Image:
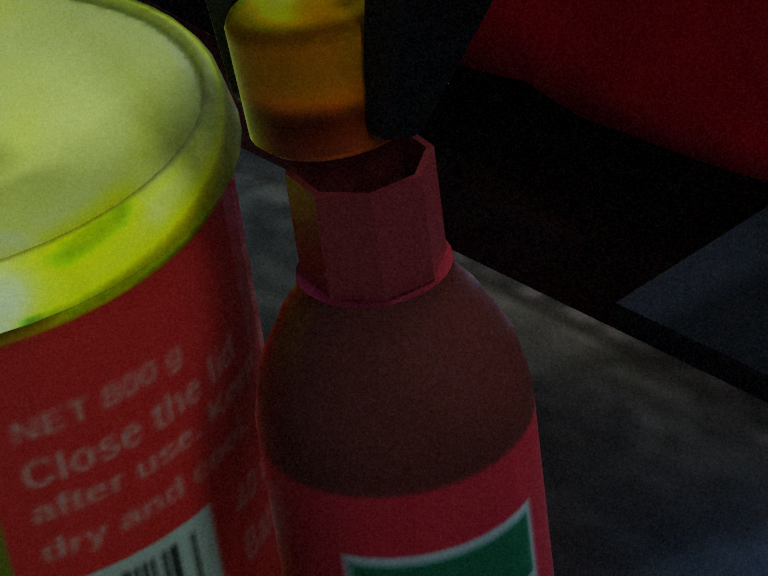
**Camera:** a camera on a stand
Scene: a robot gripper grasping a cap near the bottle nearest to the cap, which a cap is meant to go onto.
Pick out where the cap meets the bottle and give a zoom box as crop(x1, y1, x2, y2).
crop(170, 0, 510, 340)
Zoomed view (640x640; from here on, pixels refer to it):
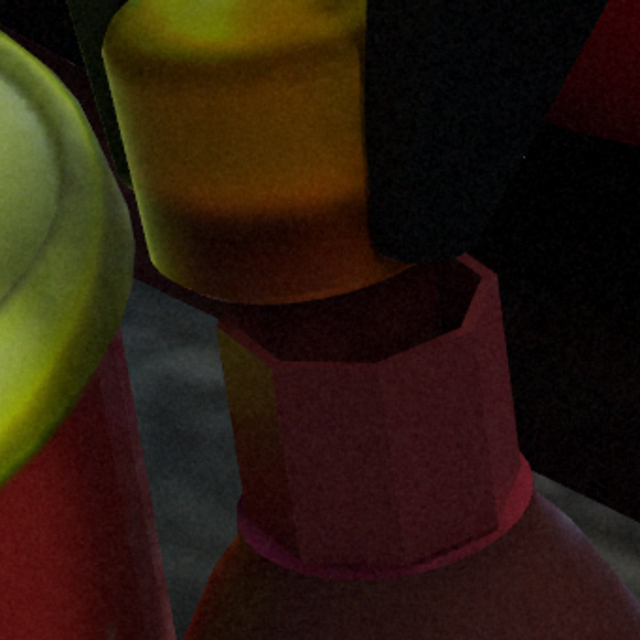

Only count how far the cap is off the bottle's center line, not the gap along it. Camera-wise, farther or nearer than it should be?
Farther

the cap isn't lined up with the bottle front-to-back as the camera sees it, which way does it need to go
forward, toward the camera

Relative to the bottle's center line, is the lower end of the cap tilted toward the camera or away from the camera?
toward

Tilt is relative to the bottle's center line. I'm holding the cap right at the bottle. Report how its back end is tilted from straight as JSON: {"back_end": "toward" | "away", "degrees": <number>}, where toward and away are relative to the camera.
{"back_end": "away", "degrees": 3.7}
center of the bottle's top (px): (356,299)
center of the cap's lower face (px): (315,234)
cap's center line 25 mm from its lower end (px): (267,13)
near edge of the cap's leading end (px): (324,305)
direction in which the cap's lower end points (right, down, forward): [0.19, 0.86, 0.48]
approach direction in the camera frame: [0.12, 0.83, 0.54]
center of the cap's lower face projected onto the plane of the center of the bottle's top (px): (318,252)
